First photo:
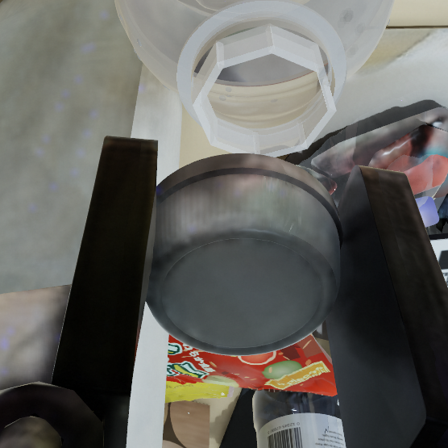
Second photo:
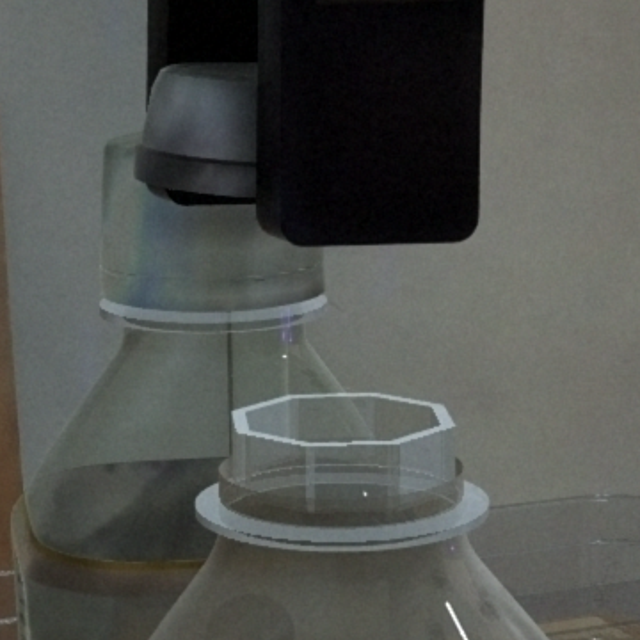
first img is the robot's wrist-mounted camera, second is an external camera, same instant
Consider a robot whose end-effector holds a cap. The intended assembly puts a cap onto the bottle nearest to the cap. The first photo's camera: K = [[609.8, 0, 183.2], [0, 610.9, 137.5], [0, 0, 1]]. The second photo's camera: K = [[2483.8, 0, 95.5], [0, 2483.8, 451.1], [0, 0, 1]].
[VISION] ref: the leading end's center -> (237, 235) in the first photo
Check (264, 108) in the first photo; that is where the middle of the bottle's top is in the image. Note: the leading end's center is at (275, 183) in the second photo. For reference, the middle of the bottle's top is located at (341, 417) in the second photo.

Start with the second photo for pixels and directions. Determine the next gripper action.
Tilt the cap's tail end 4 degrees left, pivoting on its leading end. Move the cap 6.7 mm right and 2.3 mm towards the camera. Then push it straight on.
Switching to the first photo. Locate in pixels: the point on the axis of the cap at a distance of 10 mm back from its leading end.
(240, 289)
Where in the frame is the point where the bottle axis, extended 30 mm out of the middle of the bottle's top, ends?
(279, 241)
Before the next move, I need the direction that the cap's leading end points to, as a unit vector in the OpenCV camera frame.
[0.03, -0.58, 0.82]
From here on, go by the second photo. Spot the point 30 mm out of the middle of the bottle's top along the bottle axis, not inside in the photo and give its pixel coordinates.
(338, 136)
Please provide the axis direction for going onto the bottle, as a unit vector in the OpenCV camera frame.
[0.03, 0.97, 0.25]
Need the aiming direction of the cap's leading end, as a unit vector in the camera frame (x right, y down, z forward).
[-0.04, 0.98, 0.22]
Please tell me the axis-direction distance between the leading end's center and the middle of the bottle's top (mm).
24.9
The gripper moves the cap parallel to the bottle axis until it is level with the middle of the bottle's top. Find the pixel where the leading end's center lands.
(279, 413)
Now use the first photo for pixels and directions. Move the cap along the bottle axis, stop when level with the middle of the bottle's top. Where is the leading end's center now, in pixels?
(232, 129)
